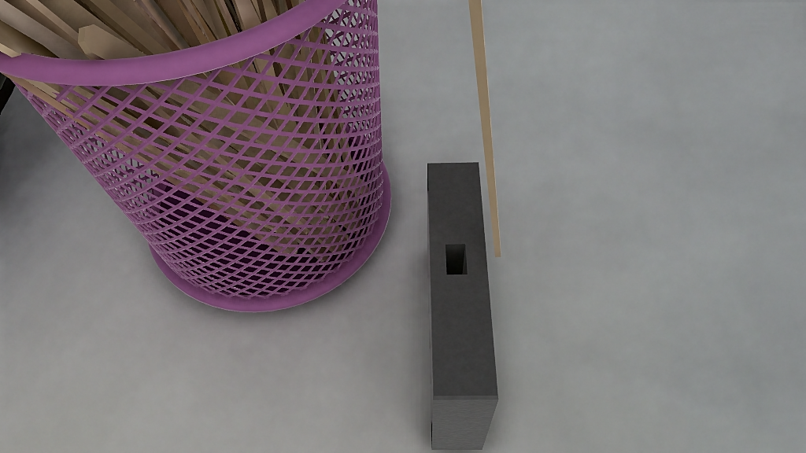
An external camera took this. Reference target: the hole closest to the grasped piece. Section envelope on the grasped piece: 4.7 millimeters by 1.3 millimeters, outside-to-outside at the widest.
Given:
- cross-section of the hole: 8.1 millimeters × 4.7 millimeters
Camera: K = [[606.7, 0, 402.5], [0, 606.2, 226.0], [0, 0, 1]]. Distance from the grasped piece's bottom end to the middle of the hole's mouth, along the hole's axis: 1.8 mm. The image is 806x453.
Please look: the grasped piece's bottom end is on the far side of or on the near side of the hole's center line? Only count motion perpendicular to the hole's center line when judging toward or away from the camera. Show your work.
Lower end at x=497, y=249, hole at x=456, y=259
Gap along the axis ≈ 1.8 mm
Pushed straight in, it lands at x=496, y=253
Its miss has a component of 11.3 px to the far side
Scale that way ≈ 3.76 px/mm
Offset = 11.3 / 3.76 = 3.0 mm
Answer: far side
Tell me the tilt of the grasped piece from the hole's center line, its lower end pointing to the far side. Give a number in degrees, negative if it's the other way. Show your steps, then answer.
Lower end at x=497, y=249
50 mm back along its center line: x=487, y=132
If it were straight, that would be at x=528, y=88
The difference has a component of 42.8 px to the near side
At about 4.7 px/mm, that's 42.8 / 4.7 = 9.1 mm
Its tail end leans asin(9.1 / 50) = 10° that way, so its lower end points to the far side
Answer: 10
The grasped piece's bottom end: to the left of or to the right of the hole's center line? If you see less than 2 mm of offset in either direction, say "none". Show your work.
Lower end at x=497, y=249, hole at x=456, y=259
Gap along the axis ≈ 1.8 mm
Pushed straight in, it lands at x=496, y=253
Its miss has a component of 39.6 px right
Scale that way ≈ 4.39 px/mm
Offset = 39.6 / 4.39 = 9.0 mm
Answer: right
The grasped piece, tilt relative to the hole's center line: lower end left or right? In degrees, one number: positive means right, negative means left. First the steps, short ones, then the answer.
Lower end at x=497, y=249
50 mm back along its center line: x=487, y=132
If it were straight, that would be at x=528, y=88
The difference has a component of 35.7 px left
At about 6.49 px/mm, that's 35.7 / 6.49 = 5.5 mm
Its tail end leans asin(5.5 / 50) = 6° that way, so its lower end points right
Answer: 6
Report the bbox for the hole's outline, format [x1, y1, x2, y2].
[445, 244, 467, 274]
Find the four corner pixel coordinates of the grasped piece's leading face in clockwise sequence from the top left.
x=494, y=240, x=500, y=239, x=501, y=259, x=495, y=259
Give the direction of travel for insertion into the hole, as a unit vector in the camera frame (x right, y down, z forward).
[0.03, 0.54, 0.84]
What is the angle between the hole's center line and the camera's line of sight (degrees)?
30°
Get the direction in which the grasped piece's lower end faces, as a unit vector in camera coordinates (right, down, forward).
[0.17, 0.39, 0.90]
